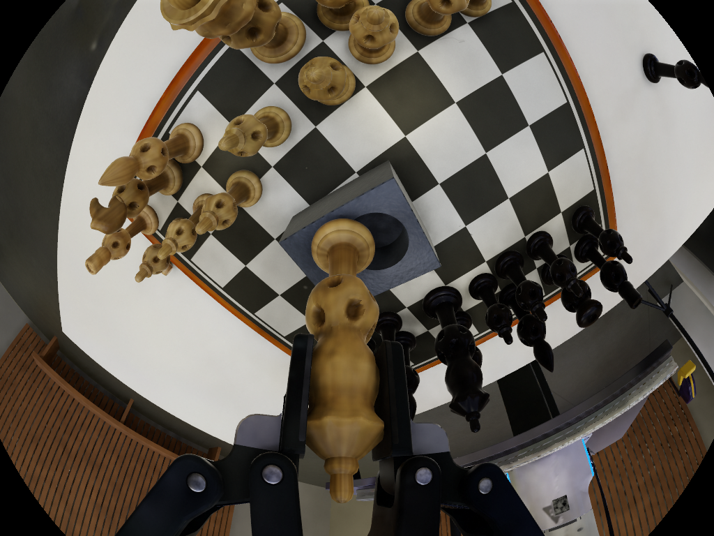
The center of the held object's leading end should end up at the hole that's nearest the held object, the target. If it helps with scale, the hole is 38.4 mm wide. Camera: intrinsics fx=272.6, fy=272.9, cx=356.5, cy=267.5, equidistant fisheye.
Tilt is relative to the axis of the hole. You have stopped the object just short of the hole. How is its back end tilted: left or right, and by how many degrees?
Right, 4°
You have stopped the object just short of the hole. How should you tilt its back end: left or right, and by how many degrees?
Left, 4°
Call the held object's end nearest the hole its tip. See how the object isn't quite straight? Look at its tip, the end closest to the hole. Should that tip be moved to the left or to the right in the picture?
Right
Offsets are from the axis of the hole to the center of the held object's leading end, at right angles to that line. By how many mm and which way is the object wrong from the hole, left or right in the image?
18.3 mm left
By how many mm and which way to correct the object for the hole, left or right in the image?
18.3 mm right
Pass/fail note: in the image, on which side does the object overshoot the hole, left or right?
Left
